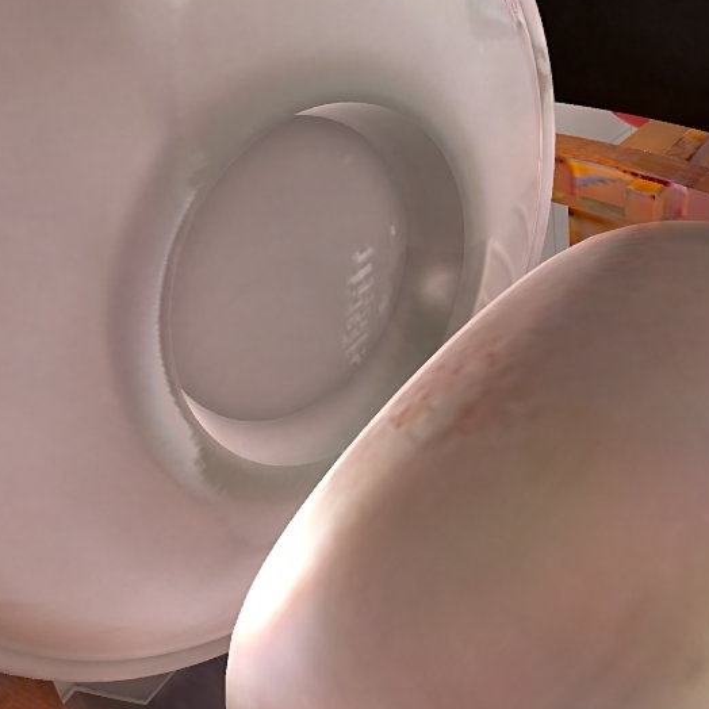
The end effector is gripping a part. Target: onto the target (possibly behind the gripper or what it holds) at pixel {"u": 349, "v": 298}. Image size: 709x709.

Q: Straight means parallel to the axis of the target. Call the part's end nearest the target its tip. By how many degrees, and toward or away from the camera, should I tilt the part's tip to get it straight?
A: 19 degrees, away from the camera.
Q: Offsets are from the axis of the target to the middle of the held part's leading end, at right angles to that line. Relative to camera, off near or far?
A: Far
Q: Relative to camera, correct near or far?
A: Near
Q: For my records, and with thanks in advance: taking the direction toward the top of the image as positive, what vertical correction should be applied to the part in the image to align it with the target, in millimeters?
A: +30.2 mm
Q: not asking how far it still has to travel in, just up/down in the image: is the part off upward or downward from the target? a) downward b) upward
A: a
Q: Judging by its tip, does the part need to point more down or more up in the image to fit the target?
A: down
